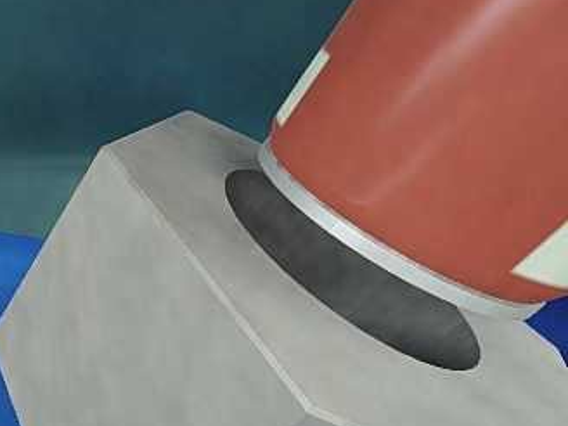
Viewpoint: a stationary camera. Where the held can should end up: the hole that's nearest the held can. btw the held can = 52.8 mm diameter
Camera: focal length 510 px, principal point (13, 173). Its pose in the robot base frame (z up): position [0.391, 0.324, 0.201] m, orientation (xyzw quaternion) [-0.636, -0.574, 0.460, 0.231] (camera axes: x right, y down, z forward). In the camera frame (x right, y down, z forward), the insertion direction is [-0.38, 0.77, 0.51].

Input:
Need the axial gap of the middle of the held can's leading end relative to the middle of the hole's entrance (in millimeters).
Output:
10 mm

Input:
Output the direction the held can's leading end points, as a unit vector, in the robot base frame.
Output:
[0.03, -0.61, -0.79]

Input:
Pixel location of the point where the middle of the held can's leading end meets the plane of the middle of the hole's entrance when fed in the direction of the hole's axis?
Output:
(343, 253)

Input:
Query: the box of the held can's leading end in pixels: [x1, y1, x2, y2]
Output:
[258, 143, 533, 320]

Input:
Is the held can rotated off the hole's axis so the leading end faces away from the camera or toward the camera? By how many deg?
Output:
Away, 1°

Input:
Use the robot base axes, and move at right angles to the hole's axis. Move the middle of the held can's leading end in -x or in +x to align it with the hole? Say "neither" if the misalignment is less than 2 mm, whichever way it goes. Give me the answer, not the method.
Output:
neither

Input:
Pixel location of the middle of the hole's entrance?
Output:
(342, 252)

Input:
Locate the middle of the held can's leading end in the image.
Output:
(381, 215)

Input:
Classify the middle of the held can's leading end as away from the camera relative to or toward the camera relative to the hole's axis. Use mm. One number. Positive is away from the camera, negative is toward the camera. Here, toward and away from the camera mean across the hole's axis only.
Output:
0

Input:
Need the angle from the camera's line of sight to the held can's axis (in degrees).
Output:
75°

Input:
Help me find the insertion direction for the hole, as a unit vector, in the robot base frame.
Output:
[0.00, -0.66, -0.75]

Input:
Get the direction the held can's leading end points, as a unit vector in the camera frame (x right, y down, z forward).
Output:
[-0.33, 0.81, 0.49]

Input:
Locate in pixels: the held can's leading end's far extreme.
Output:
(403, 193)

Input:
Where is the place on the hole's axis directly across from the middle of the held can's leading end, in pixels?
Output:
(380, 214)

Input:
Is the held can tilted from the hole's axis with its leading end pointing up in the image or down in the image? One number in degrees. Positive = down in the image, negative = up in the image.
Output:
4

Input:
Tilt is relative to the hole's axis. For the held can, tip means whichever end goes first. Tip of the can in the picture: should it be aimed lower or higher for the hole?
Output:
higher

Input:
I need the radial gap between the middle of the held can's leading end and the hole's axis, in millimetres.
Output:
0 mm
